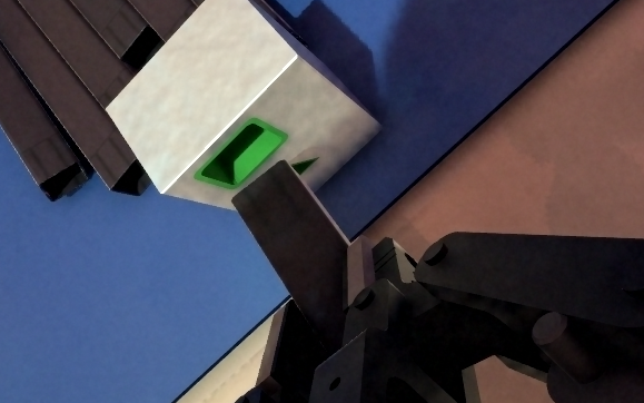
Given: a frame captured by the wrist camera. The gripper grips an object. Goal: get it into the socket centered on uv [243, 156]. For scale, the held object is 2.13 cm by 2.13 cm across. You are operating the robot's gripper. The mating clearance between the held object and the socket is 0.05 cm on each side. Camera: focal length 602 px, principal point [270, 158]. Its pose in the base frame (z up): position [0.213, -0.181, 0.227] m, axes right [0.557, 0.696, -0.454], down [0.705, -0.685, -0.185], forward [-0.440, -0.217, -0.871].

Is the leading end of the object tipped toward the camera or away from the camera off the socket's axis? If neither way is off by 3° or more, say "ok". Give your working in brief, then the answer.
If it were straight, the object would be seen about 66° from end-on
It's seen about 61° from end-on
Its back end leans 66 - 61 = 5° toward the camera, so its leading end points away from the camera
=> away

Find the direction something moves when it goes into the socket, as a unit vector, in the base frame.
[-1.00, 0.00, 0.00]

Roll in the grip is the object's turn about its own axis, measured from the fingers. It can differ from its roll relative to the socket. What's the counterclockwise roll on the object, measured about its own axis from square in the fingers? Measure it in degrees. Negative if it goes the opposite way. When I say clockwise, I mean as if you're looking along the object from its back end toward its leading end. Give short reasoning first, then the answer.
Across its leading end, its midline runs from [242, 210] to [294, 169]
Square in the fingers, that would run from [246, 212] to [291, 167]
So it's rolled about 14° clockwise
=> -14

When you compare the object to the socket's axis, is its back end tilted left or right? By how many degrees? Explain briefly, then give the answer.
Leading end at [268, 190]
30 mm back along its center line: [319, 263]
If it were straight, that would be at [324, 263]
The difference has a component of 4.2 px left
At about 3.39 px/mm, that's 4.2 / 3.39 = 1.2 mm
Its back end leans asin(1.2 / 30) = 2° that way, so its leading end points right
=> left, 2°

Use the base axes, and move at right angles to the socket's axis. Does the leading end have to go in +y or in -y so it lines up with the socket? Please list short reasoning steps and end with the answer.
Move right ≈ 0.2 mm, along [0.00, 0.96, -0.28]
Move away from the camera ≈ -12.6 mm, along [0.00, -0.28, -0.96]
y: 0.2 × 0.96 + -12.6 × -0.28 = 3.7 mm
=> +y

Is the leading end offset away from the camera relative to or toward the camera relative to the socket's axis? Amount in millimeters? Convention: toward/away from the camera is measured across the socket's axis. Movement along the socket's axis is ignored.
away, 12.6 mm

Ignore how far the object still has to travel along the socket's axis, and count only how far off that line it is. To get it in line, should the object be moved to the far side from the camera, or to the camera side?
To the camera side, 12.6 mm.

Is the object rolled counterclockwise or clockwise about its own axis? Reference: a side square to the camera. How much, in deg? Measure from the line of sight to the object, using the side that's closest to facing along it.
counterclockwise, 6°

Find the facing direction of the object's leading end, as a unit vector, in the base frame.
[-0.99, 0.01, -0.10]

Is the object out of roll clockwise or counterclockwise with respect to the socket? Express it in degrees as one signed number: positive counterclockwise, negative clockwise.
-10

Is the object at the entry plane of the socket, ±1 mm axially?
no
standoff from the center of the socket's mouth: 8.8 mm
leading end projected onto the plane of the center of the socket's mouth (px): [253, 170]
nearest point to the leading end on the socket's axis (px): [258, 176]
